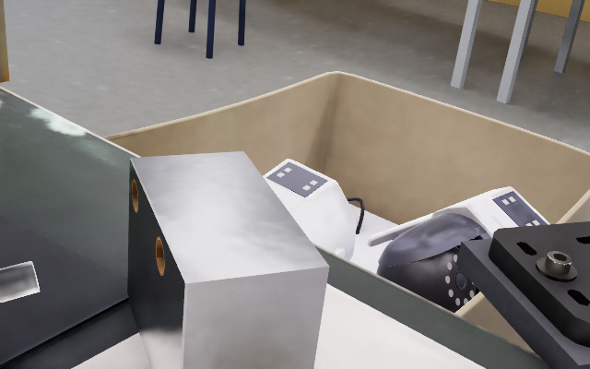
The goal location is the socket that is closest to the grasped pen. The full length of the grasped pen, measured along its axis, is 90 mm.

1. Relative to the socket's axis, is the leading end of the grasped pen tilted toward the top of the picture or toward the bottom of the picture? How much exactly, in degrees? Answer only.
up, 9.5°
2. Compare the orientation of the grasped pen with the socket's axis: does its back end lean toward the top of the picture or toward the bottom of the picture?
down
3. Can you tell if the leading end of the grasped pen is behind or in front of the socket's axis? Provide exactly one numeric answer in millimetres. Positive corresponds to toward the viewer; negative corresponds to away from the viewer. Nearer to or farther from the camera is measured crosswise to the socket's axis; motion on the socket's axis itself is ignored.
-6.2
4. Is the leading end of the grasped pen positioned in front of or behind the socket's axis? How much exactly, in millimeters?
behind, 6.2 mm
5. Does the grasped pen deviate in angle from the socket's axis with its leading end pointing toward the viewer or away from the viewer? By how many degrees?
toward, 5.7°
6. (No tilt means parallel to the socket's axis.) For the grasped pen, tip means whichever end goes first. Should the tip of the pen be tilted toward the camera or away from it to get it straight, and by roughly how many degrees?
Away from the camera, 5.7°
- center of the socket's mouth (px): [160, 256]
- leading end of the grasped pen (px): [35, 276]
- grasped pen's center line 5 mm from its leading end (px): [17, 281]
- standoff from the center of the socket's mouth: 35.4 mm
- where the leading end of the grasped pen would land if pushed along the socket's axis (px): [156, 263]
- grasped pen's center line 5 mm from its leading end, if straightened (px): [17, 278]
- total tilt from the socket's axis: 11.1°
